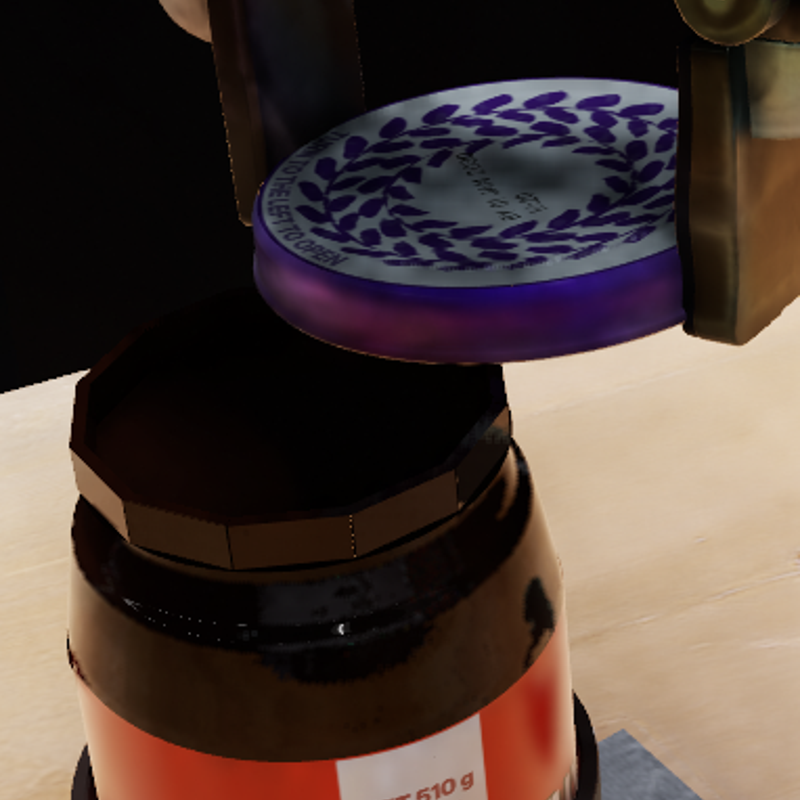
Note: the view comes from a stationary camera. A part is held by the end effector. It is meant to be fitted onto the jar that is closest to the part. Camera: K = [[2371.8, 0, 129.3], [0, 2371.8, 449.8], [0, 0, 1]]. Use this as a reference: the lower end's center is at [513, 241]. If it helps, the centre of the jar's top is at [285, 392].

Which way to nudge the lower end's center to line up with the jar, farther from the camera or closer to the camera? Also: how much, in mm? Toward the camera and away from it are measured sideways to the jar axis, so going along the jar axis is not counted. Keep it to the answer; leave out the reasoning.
farther, 2.4 mm
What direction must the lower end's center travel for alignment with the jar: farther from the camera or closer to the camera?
farther
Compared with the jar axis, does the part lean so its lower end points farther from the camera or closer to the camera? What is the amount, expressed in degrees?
closer, 5°
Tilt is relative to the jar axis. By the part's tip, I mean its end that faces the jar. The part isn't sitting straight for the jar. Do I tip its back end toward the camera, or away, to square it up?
Toward
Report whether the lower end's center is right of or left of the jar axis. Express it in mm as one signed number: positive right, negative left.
31.5
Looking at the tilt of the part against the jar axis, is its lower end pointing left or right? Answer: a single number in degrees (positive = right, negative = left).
1
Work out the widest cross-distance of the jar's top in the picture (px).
441 px
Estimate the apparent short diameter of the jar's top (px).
238 px
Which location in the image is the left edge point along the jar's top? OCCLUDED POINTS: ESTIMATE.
[65, 413]
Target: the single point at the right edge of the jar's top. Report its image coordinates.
[509, 370]
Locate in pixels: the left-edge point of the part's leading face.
[253, 272]
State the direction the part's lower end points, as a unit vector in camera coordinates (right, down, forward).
[0.16, 0.86, 0.48]
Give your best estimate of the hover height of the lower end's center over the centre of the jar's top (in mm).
21.1 mm
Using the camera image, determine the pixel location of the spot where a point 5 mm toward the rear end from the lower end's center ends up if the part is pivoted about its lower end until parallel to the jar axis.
[511, 206]
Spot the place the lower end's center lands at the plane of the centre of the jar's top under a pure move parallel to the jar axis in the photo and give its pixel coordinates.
[521, 379]
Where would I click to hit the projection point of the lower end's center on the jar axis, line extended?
[267, 257]
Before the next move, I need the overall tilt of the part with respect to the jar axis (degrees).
5°
